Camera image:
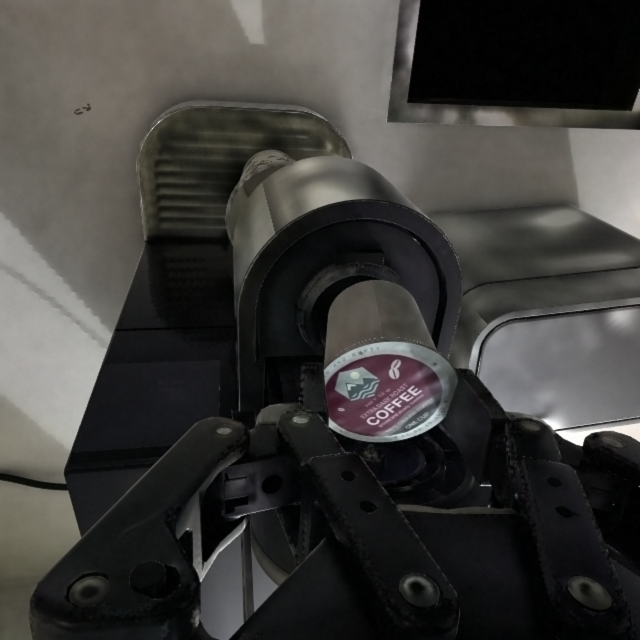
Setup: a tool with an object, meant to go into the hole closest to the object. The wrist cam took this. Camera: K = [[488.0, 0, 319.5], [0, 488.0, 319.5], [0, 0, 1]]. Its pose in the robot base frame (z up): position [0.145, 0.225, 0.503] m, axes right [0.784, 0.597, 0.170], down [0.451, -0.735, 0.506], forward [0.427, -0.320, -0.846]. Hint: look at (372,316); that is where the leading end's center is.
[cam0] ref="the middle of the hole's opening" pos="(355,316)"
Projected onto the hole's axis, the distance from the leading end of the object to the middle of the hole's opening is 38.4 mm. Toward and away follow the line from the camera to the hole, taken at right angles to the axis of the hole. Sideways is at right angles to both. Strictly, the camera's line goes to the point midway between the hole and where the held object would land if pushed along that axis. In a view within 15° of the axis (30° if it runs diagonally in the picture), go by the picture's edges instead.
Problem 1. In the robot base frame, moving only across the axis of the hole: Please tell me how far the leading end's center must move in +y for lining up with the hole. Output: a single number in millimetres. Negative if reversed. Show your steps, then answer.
Move right ≈ -7.1 mm, along [0.47, 0.88, 0.00]
Move away from the camera ≈ 21.5 mm, along [0.88, -0.47, 0.00]
y: -7.1 × 0.88 + 21.5 × -0.47 = -16.4 mm
So: -16.4
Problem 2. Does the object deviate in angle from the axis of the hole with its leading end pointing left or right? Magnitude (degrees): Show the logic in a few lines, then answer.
Leading end at (372,316)
30 mm back along its center line: (380,366)
If it were straight, that would be at (394,358)
The difference has a component of 16.0 px left
At about 2.76 px/mm, that's 16.0 / 2.76 = 5.8 mm
Its rear end leans asin(5.8 / 30) = 11° that way, so its leading end points right
So: right, 11 degrees
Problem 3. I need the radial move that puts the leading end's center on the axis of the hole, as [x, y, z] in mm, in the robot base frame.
[15.7, -16.4, 0.0]
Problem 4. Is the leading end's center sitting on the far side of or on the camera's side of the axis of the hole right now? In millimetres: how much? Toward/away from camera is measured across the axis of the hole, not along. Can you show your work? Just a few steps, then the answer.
Leading end at (372,316), hole at (355,316)
Gap along the axis ≈ 38.4 mm
Pushed straight in, it lands at (351,276)
Its miss has a component of 37.4 px towards the camera
Scale that way ≈ 1.73 px/mm
Offset = 37.4 / 1.73 = 21.6 mm
So: camera's side, 21.6 mm
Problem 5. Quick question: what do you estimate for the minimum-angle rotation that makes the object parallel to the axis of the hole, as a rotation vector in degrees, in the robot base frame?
[-11, 3, 0]
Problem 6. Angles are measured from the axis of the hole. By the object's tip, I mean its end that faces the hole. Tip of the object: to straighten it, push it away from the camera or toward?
Away
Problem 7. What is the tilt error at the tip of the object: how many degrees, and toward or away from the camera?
3° toward the camera
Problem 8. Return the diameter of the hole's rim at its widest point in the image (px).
91 px
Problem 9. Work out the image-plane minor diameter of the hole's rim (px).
75 px
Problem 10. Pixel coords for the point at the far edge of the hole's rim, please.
(371,349)
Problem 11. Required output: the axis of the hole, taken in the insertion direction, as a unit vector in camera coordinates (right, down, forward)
[-0.17, -0.51, 0.85]
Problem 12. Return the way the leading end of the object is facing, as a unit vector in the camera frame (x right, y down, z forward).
[-0.01, -0.62, 0.79]
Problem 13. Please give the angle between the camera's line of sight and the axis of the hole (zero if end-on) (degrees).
33 degrees
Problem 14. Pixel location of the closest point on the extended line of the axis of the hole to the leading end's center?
(375,360)
